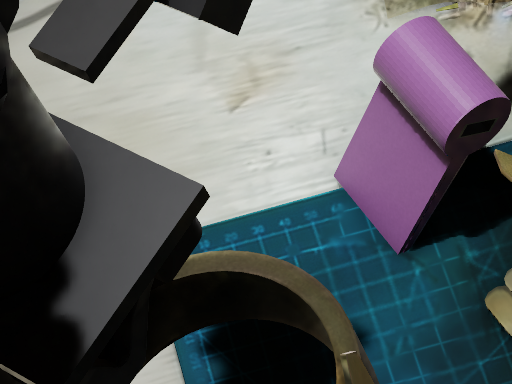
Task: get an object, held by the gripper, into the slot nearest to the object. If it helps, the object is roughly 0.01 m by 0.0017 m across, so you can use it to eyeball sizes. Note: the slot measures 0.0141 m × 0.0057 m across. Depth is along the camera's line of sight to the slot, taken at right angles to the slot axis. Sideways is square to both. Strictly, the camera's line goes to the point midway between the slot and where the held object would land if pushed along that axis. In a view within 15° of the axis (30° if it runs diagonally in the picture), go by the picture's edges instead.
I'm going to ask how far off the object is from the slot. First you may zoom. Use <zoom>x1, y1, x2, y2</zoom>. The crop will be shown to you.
<zoom>412, 80, 512, 180</zoom>
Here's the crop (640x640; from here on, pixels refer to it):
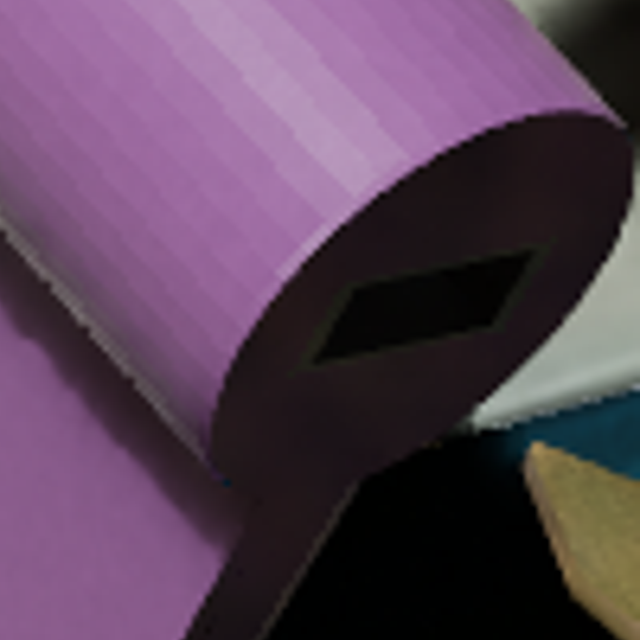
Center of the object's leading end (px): (531, 456)
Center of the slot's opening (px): (424, 306)
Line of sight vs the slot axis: 64°
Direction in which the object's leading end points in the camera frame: [-0.59, -0.59, 0.54]
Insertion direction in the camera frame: [-0.54, -0.69, 0.48]
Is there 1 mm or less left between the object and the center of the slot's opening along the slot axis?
No
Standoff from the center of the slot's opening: 10.0 mm
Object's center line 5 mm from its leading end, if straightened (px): (587, 520)
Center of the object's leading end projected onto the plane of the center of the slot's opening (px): (419, 330)
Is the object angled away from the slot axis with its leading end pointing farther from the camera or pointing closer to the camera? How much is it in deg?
Farther, 3°
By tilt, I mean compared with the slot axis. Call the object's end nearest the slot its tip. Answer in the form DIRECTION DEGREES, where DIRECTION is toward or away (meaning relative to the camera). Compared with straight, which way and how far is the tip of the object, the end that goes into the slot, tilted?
away 3
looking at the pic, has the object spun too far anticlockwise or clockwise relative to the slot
anticlockwise
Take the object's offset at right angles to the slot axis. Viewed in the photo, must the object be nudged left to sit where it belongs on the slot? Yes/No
No
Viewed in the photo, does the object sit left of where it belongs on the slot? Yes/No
Yes
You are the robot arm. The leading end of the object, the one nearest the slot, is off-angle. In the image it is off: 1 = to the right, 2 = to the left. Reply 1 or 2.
2
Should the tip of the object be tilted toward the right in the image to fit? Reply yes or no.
yes
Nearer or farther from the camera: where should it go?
nearer
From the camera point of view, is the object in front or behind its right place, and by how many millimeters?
Behind, 1.8 mm
